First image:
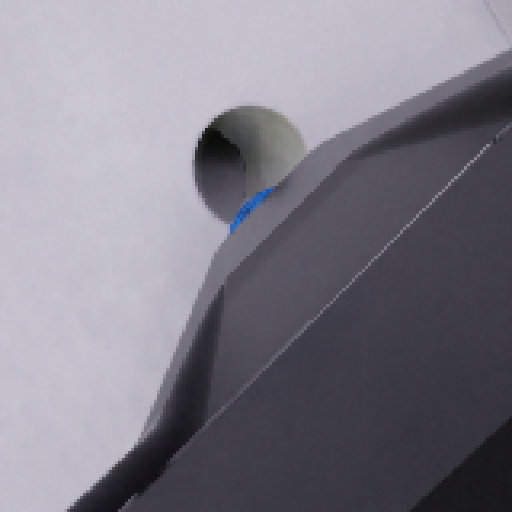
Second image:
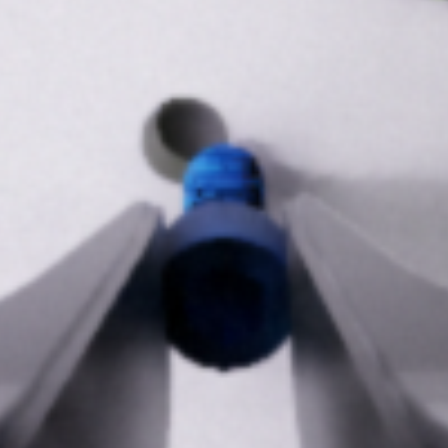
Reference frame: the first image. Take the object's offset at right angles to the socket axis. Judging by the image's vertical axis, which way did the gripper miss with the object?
Down
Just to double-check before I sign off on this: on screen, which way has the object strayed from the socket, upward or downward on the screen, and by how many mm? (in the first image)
Downward, 5.5 mm
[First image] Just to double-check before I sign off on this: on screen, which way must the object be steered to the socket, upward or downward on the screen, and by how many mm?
Upward, 5.5 mm
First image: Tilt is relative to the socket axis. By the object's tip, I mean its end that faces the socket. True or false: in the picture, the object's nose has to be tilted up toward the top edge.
False
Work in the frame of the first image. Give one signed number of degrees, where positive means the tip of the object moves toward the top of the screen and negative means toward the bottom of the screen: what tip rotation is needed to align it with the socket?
-10
